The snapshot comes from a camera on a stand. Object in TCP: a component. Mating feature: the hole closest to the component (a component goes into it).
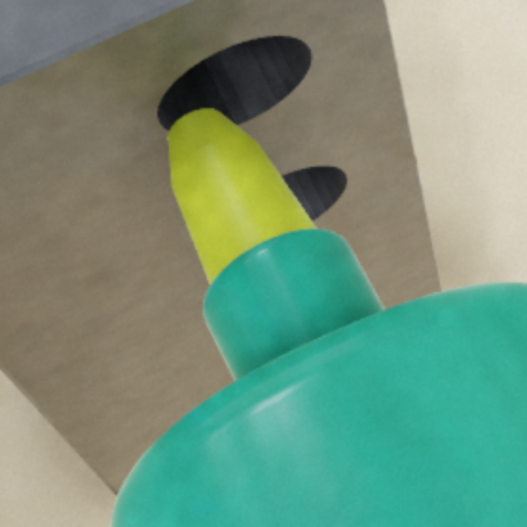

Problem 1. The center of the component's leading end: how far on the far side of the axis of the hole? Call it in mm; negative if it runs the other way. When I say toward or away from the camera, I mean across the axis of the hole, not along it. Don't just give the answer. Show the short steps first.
Leading end at (193, 125), hole at (235, 86)
Gap along the axis ≈ 2.8 mm
Pushed straight in, it lands at (181, 100)
Its miss has a component of 11.2 px towards the camera
Scale that way ≈ 5.06 px/mm
Offset = 11.2 / 5.06 = 2.2 mm
=> -2.2
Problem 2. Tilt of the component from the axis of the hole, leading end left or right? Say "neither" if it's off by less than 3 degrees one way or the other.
neither
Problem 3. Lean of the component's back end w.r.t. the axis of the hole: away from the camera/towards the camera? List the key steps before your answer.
If it were straight, the component would be seen about 64° from end-on
It's seen about 59° from end-on
Its back end leans 64 - 59 = 5° towards the camera, so its leading end points away from the camera
=> towards
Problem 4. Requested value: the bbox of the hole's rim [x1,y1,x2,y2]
[157, 35, 311, 135]
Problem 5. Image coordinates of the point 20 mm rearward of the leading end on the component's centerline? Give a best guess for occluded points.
(288, 304)
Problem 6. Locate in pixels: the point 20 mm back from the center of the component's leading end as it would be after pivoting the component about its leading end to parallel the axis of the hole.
(286, 314)
